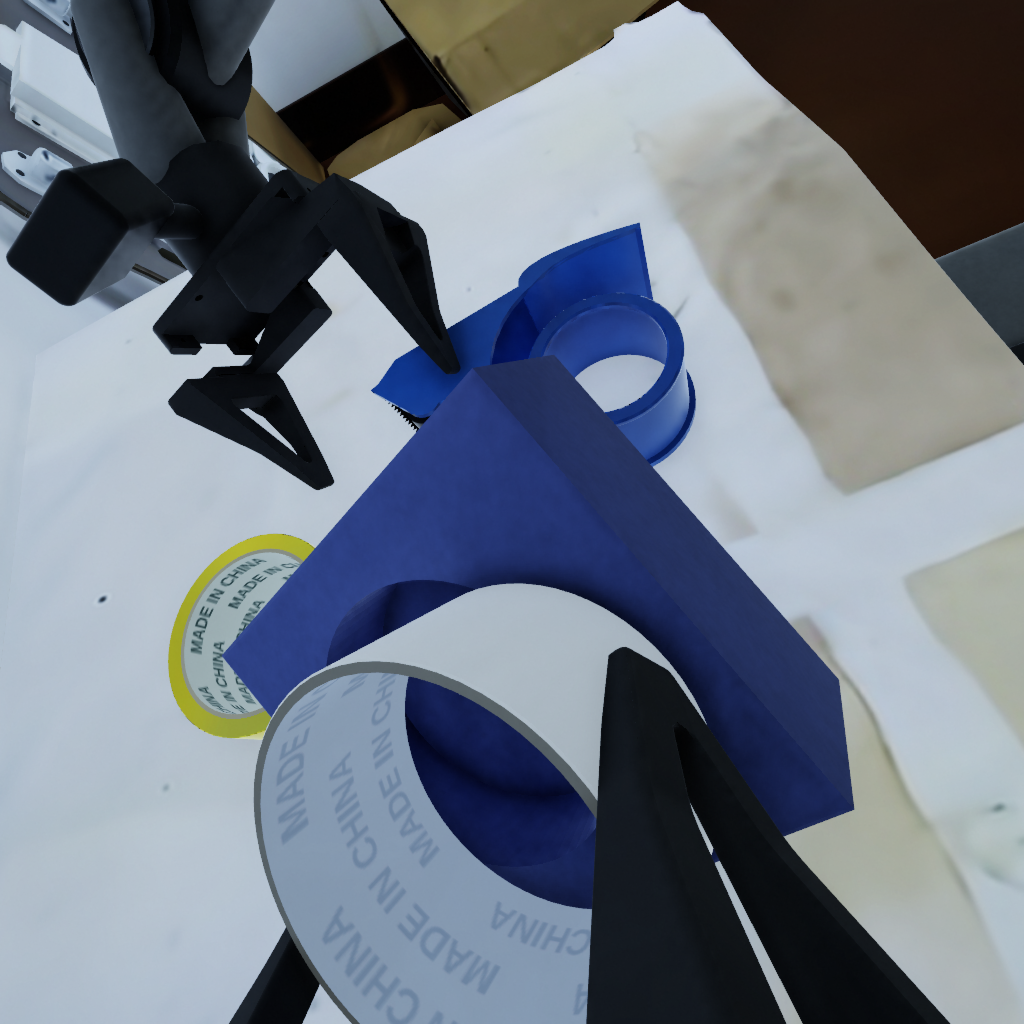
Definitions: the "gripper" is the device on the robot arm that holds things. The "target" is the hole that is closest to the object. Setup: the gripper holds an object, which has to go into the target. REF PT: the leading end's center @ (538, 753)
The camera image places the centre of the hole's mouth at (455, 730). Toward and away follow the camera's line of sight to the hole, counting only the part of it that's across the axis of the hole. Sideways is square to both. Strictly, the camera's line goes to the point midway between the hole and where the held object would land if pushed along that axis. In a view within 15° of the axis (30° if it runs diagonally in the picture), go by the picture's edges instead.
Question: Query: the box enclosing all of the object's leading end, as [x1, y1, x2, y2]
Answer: [397, 583, 720, 918]
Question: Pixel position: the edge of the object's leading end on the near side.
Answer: (635, 628)
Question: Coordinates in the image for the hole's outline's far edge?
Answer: (397, 818)
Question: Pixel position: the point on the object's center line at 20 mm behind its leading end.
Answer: (496, 804)
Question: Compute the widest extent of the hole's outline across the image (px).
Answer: 329
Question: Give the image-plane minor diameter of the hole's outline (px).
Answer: 235
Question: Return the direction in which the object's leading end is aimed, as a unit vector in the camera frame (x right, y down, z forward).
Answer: [0.46, -0.16, 0.87]
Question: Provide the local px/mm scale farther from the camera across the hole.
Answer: 2.8
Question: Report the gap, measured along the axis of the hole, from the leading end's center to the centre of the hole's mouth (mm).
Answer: 6
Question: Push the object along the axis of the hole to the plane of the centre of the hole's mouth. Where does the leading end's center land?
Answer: (547, 738)
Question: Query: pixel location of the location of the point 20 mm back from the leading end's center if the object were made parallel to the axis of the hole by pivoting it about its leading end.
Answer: (502, 815)
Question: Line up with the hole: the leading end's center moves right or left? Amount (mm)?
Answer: 19 mm left
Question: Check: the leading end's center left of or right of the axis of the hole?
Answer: right
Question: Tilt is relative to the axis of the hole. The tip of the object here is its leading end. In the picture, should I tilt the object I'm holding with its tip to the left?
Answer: Yes
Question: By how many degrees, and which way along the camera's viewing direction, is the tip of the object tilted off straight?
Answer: 4° away from the camera
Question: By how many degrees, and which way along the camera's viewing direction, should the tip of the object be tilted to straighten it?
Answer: 4° toward the camera
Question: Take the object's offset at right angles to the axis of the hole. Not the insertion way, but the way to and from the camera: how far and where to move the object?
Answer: 17 mm farther from the camera
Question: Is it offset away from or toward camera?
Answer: Toward
